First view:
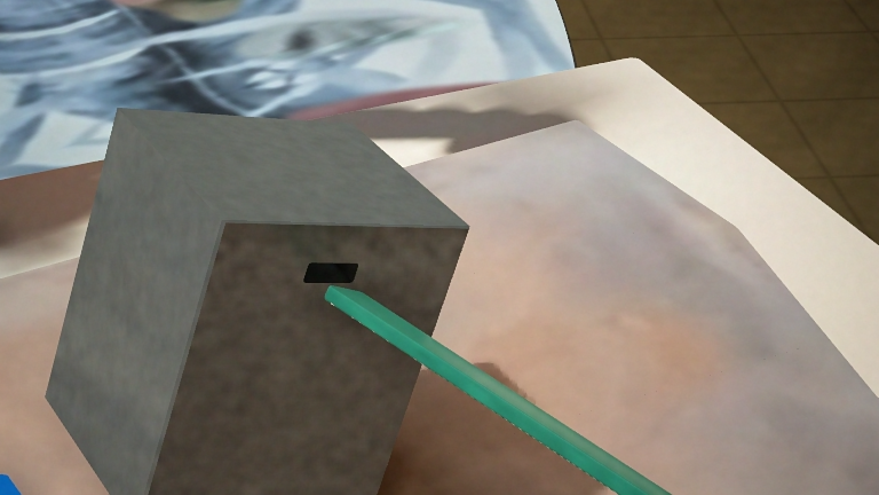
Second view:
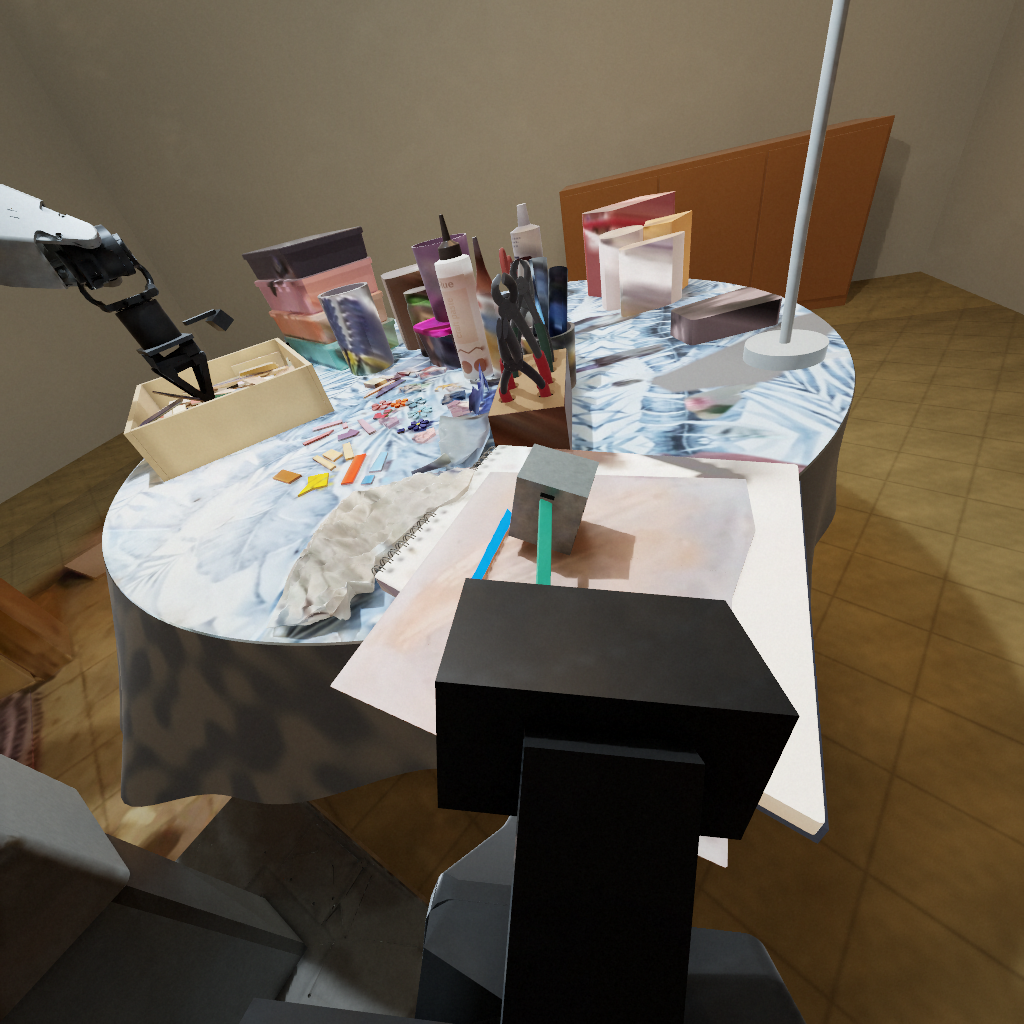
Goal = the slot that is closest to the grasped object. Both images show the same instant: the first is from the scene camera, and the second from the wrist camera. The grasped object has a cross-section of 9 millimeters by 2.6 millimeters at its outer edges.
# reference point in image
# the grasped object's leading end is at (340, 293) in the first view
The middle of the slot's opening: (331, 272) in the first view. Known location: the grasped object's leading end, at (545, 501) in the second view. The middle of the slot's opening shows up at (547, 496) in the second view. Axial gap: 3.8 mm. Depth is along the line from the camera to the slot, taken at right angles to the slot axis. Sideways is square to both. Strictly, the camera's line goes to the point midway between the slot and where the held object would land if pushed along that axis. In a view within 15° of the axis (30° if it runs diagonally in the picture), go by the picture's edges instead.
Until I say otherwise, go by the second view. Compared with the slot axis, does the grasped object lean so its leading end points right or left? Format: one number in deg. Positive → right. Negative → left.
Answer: -14
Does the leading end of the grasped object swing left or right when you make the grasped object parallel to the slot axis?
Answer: Right
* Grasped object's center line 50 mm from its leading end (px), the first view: (564, 440)
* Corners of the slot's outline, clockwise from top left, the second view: (540, 492), (554, 496), (553, 500), (539, 496)
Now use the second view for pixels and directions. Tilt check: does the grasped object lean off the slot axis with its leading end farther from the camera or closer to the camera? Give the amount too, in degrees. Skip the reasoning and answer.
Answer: Farther, 4 deg
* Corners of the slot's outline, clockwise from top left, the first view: (308, 262), (359, 263), (353, 282), (302, 282)
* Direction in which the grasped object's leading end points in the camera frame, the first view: [-0.71, -0.43, 0.55]
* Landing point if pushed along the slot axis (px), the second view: (547, 498)
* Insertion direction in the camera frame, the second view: [0.32, -0.64, 0.70]
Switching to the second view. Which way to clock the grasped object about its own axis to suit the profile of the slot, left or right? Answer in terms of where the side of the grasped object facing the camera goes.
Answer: Left
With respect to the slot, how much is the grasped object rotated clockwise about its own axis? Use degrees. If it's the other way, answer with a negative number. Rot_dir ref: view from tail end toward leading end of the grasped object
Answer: +15
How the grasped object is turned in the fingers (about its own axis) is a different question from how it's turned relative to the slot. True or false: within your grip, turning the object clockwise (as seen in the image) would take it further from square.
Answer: True
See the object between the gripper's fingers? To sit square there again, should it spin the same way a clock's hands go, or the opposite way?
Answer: It should spin the opposite way to a clock's hands, by 19°.
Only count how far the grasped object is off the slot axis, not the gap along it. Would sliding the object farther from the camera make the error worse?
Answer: Yes
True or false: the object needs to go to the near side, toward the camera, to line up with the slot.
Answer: True
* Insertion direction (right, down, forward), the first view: [-0.53, -0.48, 0.70]
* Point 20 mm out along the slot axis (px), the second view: (539, 514)
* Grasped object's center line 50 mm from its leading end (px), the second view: (544, 555)
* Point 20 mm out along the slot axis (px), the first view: (390, 333)
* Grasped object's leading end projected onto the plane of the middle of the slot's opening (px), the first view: (329, 282)
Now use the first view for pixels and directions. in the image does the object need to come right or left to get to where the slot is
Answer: right
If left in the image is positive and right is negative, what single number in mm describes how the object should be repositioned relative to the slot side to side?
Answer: -1.3 mm
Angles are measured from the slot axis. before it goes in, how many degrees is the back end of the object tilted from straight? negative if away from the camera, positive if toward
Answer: -10°
